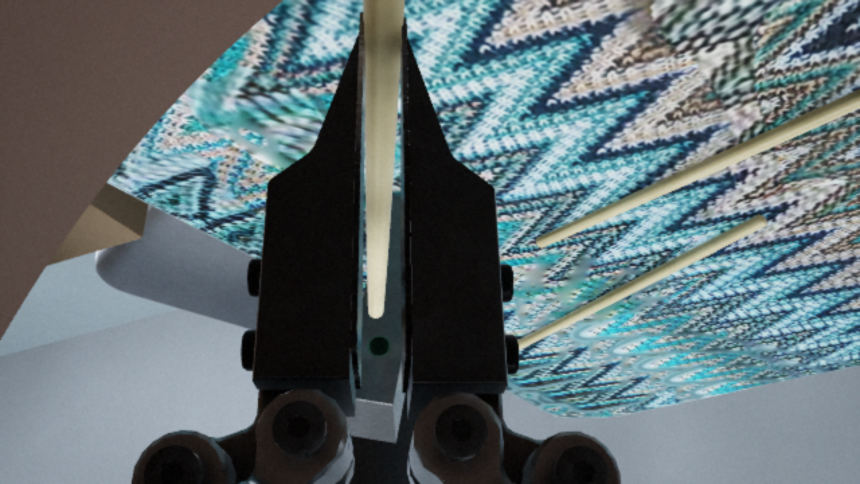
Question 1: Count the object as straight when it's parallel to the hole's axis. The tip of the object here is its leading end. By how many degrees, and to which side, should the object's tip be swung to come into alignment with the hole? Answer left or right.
2 degrees, right
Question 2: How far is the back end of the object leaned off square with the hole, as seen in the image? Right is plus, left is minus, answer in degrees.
2°
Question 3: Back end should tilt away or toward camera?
away
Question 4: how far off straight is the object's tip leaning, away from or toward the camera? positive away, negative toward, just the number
+12°
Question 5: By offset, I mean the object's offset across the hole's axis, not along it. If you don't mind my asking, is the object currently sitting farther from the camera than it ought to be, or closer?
farther
